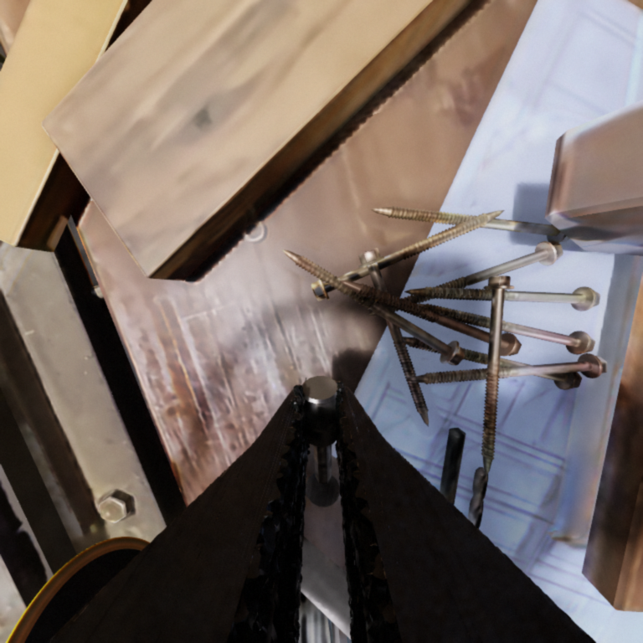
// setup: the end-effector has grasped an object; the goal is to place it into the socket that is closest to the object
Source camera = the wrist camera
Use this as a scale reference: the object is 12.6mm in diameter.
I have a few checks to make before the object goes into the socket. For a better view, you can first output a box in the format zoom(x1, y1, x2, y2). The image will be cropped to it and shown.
zoom(230, 360, 400, 530)
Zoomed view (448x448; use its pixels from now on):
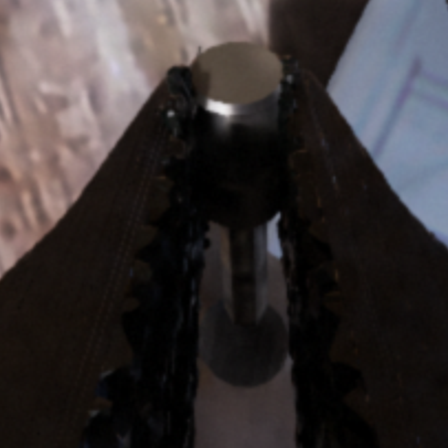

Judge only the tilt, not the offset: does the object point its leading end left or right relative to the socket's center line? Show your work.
Leading end at (246, 310)
30 mm back along its center line: (240, 170)
If it were straight, that would be at (270, 172)
The difference has a component of 29.4 px left
At about 7.73 px/mm, that's 29.4 / 7.73 = 3.8 mm
Its back end leans asin(3.8 / 30) = 7° that way, so its leading end points right
Answer: Right

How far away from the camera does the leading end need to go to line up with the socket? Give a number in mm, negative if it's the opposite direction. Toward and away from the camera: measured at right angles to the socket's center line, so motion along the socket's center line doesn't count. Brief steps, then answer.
Leading end at (246, 310), socket at (243, 338)
Gap along the axis ≈ 1.7 mm
Pushed straight in, it lands at (245, 316)
Its miss has a component of 21.9 px away from the camera
Scale that way ≈ 6.64 px/mm
Offset = 21.9 / 6.64 = 3.3 mm
Answer: -3.3

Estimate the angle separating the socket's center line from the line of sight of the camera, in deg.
30

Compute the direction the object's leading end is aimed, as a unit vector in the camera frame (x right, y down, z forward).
[0.03, 0.87, 0.48]

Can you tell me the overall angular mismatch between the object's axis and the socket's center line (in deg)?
7
